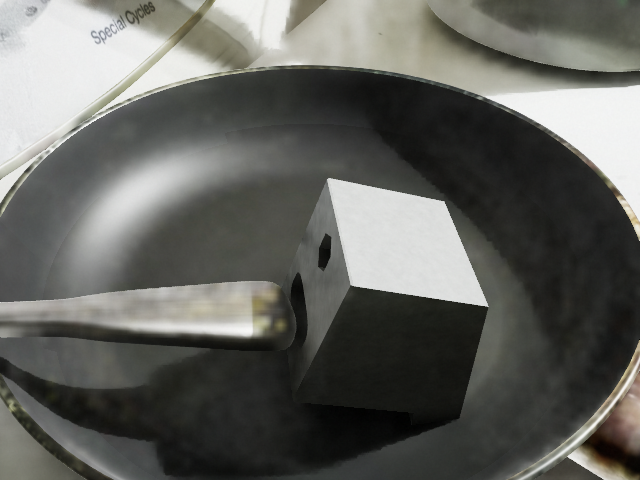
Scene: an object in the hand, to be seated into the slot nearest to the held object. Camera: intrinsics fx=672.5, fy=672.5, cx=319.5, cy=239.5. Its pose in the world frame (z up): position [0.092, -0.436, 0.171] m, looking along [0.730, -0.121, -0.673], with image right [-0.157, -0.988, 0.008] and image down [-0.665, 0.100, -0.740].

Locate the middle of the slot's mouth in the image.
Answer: [298, 309]
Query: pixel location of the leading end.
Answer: [293, 314]
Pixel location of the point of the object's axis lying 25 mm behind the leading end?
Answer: [206, 316]
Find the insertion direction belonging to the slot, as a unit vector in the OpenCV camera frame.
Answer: [0.94, 0.16, 0.31]
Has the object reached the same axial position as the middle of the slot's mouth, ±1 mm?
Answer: Yes
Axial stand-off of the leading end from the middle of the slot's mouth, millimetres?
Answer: 0.8 mm
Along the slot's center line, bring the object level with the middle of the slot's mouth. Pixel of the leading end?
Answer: [296, 315]
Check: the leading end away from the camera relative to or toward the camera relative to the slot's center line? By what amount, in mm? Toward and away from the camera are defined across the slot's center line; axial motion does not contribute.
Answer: Away, 1.6 mm
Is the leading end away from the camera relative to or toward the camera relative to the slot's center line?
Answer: Away
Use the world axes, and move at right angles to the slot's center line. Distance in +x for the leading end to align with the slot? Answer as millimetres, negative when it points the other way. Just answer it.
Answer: 0.1
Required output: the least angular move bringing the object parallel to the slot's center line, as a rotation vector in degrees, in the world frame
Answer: [4, 2, -7]
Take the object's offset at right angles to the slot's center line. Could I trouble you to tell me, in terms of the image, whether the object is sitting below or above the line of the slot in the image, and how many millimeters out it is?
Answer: Below, 1.7 mm
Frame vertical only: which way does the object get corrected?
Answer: Toward the top
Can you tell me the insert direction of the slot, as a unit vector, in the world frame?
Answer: [-0.03, -0.95, -0.32]
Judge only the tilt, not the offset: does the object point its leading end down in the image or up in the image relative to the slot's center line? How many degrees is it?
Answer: Up, 8.2°
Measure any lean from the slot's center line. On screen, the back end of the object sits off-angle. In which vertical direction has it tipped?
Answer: Down
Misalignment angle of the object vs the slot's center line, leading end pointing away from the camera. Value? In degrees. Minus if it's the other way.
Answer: 2.8
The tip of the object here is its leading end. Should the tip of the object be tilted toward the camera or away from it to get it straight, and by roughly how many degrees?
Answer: Toward the camera, 2.8°
